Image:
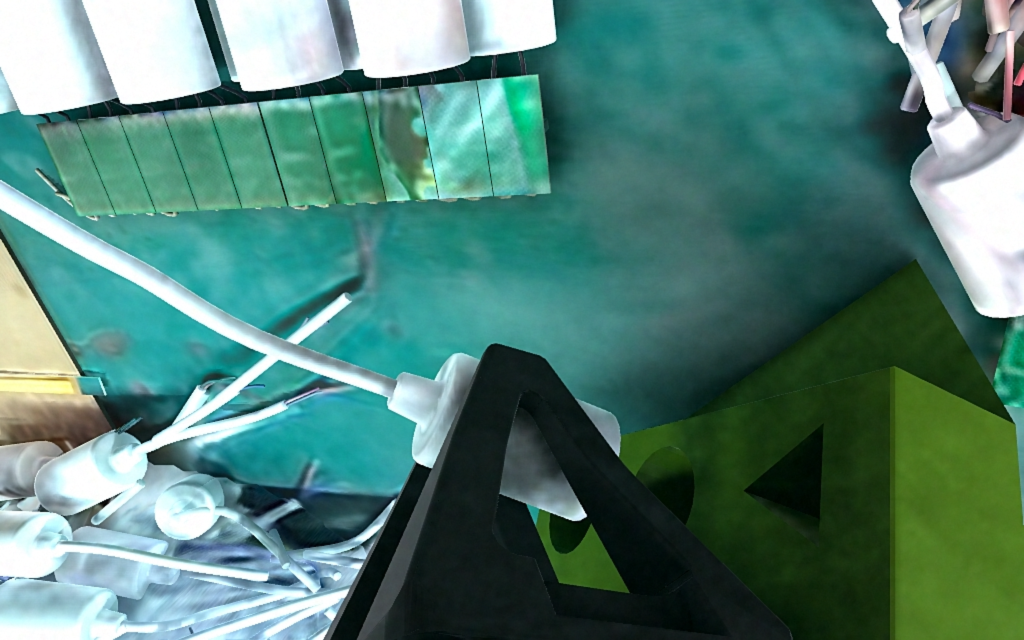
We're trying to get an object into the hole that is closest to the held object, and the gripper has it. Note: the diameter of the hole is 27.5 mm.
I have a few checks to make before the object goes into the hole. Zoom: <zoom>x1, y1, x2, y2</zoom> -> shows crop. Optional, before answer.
<zoom>70, 10, 700, 640</zoom>
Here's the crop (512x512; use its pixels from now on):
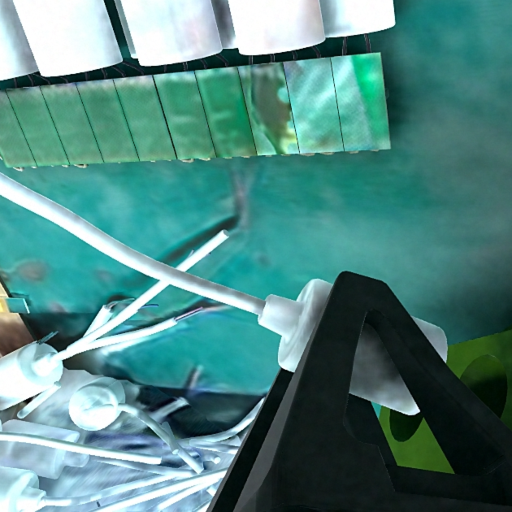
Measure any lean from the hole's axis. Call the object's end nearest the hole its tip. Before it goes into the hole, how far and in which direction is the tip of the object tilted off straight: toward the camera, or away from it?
4° toward the camera
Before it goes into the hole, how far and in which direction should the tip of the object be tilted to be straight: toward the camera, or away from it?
4° away from the camera
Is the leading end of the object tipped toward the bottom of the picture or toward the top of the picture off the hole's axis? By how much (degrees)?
down, 2°
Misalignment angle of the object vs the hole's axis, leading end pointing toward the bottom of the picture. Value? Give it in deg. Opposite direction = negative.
2
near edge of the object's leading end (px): (443, 376)
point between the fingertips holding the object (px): (340, 308)
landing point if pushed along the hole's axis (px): (486, 392)
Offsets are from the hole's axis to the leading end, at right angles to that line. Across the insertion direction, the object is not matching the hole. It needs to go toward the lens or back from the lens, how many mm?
Back from the lens, 3 mm.
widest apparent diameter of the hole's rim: 91 px
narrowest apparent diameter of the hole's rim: 52 px
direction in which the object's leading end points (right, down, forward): [0.89, 0.39, 0.25]
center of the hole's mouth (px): (478, 397)
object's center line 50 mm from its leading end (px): (264, 308)
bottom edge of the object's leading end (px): (407, 414)
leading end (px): (422, 370)
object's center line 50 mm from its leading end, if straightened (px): (264, 314)
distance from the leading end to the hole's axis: 4 mm
